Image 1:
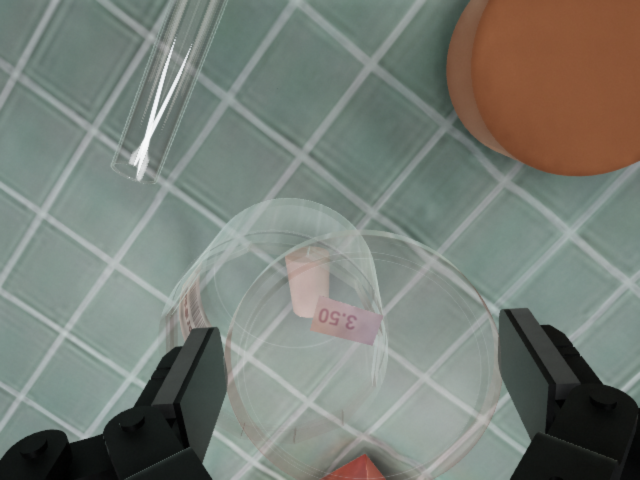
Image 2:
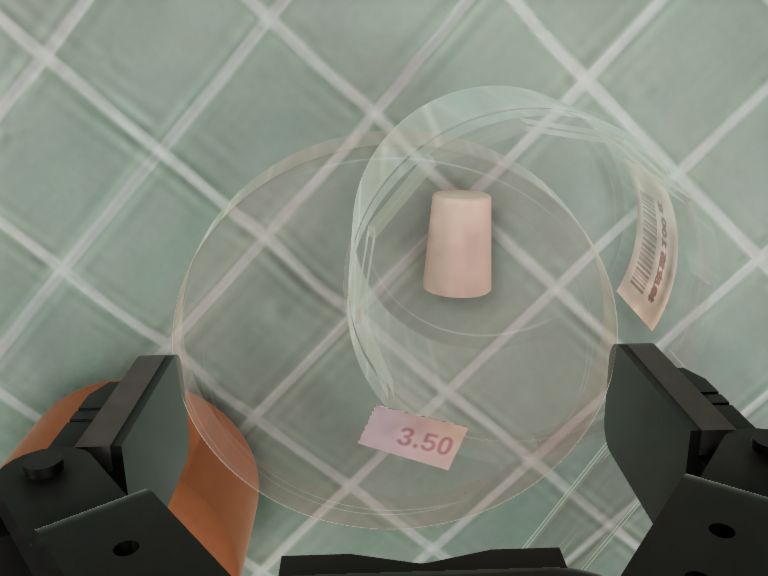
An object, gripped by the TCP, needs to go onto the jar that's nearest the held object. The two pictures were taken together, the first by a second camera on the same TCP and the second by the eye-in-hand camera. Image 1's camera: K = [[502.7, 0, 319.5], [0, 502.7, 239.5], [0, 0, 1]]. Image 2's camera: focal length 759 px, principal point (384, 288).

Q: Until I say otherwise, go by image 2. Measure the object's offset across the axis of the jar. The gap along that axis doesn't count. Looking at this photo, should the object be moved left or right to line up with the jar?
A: It should be moved right.
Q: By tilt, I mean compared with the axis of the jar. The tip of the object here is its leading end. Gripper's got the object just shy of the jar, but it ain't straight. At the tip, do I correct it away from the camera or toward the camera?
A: Away
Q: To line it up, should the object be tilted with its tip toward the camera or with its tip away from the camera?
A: Tilt it 6° with its tip away from the camera.
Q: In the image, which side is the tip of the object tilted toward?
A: Right
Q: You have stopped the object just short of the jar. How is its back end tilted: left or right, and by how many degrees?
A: Left, 2°
